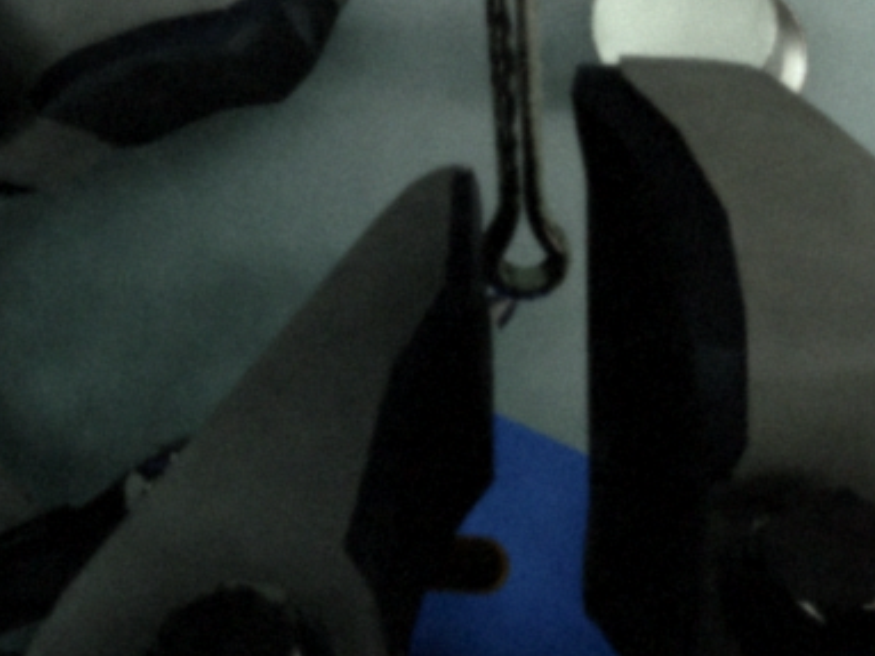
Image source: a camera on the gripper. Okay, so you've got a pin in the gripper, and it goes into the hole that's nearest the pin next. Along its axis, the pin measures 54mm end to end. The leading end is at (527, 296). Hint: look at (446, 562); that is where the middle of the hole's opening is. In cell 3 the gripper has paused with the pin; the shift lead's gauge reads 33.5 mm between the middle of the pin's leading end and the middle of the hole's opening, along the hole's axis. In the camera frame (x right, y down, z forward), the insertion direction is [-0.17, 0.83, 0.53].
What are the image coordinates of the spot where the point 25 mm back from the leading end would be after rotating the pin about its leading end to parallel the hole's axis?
(569, 31)
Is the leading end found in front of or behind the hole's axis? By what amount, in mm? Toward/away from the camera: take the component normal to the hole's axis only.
In front, 1.4 mm
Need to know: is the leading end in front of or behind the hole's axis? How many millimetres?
In front, 1.4 mm
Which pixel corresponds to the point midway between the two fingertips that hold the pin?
(521, 189)
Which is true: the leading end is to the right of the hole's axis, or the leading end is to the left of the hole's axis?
Right
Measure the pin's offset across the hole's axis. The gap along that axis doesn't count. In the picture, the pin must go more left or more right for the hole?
More left
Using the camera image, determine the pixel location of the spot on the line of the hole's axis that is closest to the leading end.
(485, 280)
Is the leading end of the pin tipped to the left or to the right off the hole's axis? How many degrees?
Right, 10 deg
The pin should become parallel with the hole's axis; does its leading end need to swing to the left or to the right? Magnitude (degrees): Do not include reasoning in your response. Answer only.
Left, 10 deg
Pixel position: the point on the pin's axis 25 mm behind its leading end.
(513, 25)
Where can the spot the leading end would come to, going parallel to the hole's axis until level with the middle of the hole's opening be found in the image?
(482, 577)
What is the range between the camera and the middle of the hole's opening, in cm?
15.5 cm
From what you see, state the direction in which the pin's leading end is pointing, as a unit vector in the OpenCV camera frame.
[0.00, 0.85, 0.53]
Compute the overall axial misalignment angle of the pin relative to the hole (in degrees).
10 deg
